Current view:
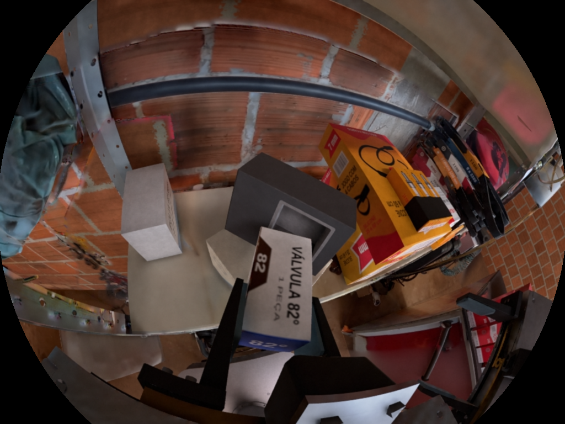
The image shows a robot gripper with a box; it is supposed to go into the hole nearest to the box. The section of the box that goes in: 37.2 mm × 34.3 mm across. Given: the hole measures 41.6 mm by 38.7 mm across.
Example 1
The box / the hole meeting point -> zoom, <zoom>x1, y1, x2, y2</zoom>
<zoom>200, 170, 400, 370</zoom>
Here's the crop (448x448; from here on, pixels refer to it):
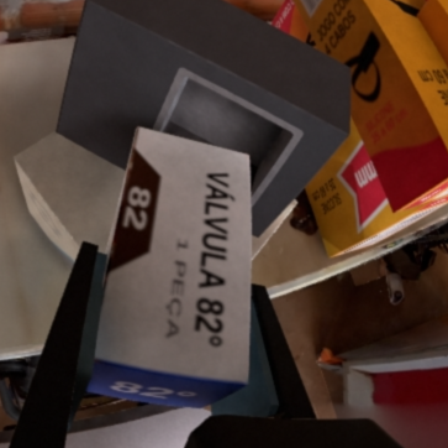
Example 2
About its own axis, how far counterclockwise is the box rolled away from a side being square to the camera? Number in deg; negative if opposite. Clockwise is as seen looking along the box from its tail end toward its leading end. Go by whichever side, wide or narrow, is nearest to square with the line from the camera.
-11
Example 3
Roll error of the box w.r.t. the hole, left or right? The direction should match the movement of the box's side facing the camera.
left
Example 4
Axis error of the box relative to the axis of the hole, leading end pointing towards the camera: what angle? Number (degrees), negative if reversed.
0
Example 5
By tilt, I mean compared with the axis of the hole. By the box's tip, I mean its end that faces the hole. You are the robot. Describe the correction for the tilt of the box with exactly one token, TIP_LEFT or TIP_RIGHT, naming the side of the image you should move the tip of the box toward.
TIP_RIGHT
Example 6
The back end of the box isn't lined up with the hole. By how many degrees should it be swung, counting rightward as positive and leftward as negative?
-14°
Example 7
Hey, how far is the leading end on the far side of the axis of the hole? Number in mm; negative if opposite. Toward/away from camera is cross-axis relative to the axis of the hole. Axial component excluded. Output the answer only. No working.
4
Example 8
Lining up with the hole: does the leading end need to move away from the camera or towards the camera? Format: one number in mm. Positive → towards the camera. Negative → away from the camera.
4
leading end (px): (182, 175)
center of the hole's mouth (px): (219, 144)
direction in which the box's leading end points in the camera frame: [0.08, -0.63, 0.78]
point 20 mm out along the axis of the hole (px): (202, 184)
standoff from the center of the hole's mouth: 16 mm
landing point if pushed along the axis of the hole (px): (197, 144)
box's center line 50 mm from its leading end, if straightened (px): (120, 303)
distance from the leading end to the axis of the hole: 8 mm
